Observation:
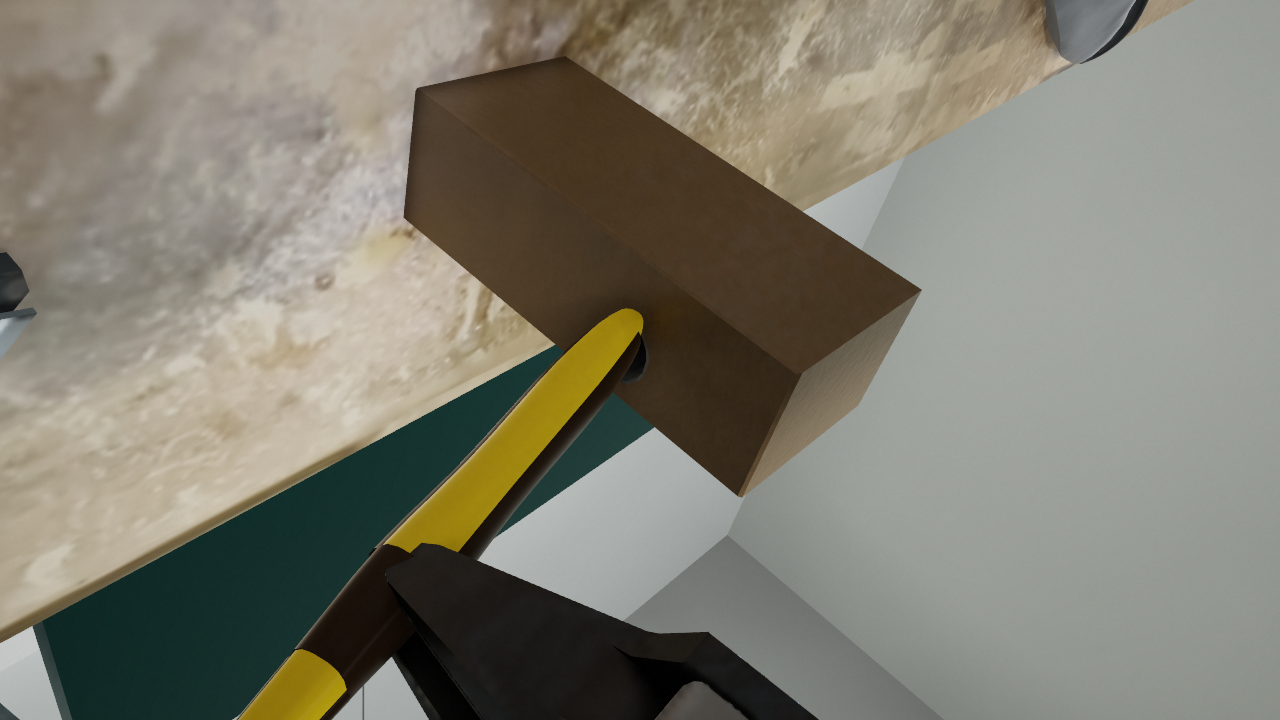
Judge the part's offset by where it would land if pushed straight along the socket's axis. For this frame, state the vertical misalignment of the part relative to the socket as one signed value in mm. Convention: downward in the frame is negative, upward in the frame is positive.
+3.4 mm
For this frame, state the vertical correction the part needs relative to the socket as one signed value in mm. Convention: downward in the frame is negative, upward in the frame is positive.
-3.4 mm
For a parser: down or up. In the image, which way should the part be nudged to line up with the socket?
down
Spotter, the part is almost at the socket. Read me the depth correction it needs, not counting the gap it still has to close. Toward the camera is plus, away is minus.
-8.8 mm
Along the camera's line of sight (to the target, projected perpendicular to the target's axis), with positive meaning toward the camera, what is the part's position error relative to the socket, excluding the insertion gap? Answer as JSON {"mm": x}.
{"mm": 8.8}
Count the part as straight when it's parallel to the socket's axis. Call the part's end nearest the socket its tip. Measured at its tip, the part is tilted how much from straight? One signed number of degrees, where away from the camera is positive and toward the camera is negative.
+10.0°
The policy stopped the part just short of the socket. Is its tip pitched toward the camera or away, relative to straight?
Its tip is pitched away from the camera.
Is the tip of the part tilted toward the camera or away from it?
away
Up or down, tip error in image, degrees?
Up 13.6°
